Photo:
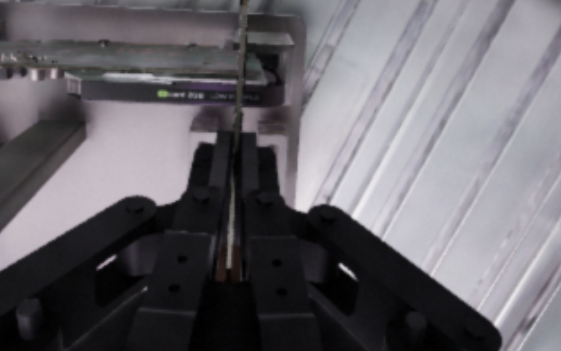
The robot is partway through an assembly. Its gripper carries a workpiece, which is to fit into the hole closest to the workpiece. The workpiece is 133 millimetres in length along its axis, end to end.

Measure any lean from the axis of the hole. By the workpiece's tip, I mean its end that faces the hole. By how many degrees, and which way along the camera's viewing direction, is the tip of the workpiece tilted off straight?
11° away from the camera
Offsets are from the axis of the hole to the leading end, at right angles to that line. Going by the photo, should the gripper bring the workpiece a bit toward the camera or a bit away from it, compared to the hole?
A bit away from the camera, 2.3 mm.
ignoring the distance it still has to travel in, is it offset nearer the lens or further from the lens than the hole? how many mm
nearer the lens, 2.3 mm
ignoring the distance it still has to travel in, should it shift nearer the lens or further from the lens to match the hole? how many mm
further from the lens, 2.3 mm
